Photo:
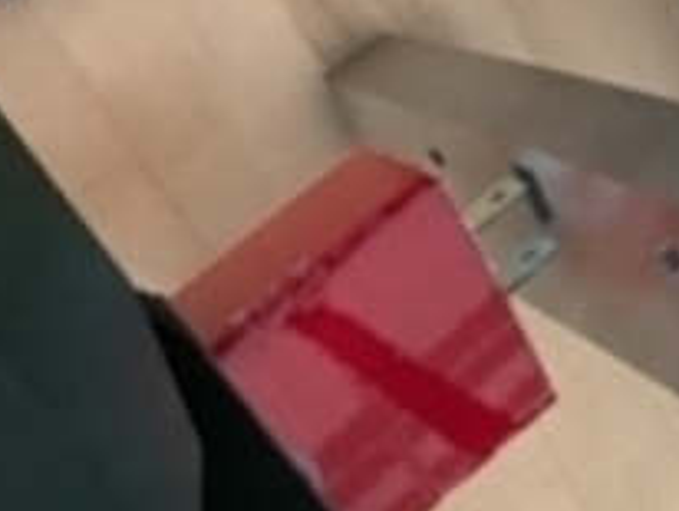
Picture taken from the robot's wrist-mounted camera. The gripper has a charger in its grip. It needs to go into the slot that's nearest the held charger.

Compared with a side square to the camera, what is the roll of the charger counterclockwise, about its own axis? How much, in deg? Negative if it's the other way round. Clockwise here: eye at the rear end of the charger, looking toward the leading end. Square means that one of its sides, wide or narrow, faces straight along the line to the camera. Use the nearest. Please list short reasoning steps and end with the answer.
Across its leading end, its midline runs from (517,181) to (549,246)
Square to the camera, that would run from (506,181) to (560,247)
So it's rolled about 33° clockwise
Answer: -33
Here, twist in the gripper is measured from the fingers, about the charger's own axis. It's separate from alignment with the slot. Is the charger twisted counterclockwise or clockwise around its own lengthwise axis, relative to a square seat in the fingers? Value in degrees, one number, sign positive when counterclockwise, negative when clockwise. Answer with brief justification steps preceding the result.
Across its leading end, its midline runs from (517,181) to (549,246)
Square in the fingers, that would run from (517,181) to (549,246)
So it's rolled about 0°
Answer: 0
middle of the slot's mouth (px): (537,200)
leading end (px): (533,214)
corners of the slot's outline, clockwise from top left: (508,161), (532,170), (566,239), (541,227)
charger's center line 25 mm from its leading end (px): (420,308)
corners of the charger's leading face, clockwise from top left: (506,177), (528,185), (560,251), (538,241)
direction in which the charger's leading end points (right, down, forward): [0.76, -0.63, 0.14]
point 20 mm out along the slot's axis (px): (447,272)
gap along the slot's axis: 3.0 mm
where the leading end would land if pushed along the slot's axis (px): (547,203)
